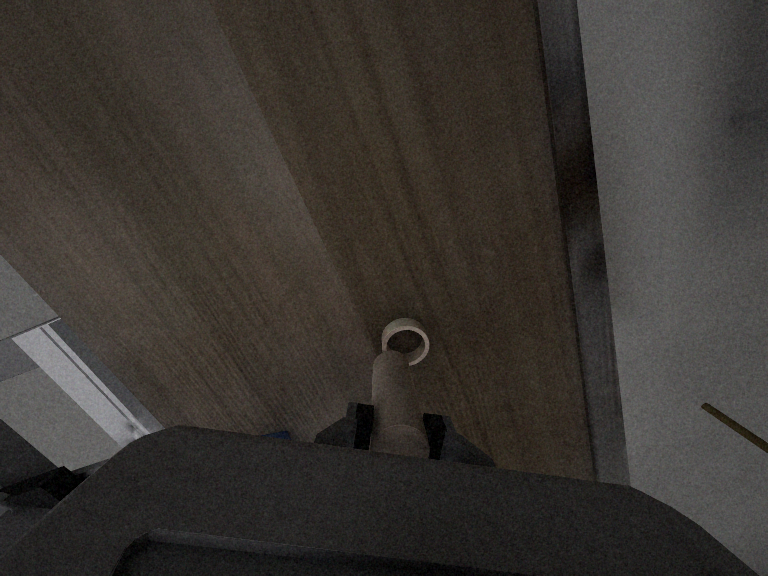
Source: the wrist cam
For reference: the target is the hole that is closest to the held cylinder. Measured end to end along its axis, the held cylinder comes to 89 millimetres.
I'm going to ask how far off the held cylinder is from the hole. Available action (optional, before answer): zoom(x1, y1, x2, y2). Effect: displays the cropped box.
zoom(270, 300, 510, 540)
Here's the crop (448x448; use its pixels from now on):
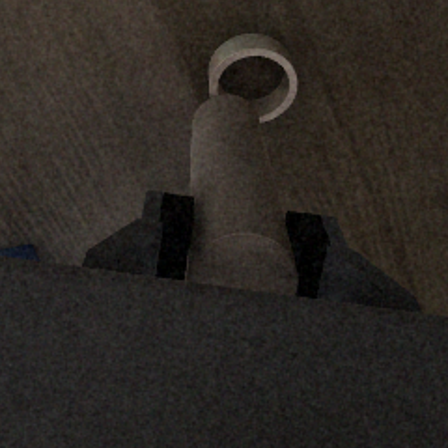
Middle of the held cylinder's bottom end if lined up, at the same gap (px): (256, 104)
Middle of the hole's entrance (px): (253, 87)
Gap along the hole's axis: 12.9 mm
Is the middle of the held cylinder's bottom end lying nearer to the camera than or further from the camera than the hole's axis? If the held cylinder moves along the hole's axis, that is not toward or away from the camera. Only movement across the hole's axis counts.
Further
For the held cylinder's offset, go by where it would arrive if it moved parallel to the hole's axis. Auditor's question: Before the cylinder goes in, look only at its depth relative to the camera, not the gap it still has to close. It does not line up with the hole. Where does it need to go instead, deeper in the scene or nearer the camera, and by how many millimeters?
Nearer the camera, 8.4 mm
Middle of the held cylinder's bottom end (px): (225, 125)
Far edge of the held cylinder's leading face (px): (230, 155)
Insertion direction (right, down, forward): [-0.04, -0.37, 0.93]
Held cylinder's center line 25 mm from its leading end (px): (228, 155)
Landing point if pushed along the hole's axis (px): (224, 107)
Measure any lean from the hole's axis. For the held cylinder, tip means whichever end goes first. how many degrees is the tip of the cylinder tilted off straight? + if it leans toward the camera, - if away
-10.6°
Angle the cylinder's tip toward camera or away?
toward
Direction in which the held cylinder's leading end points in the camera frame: [-0.02, -0.19, 0.98]
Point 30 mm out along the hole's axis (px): (261, 130)
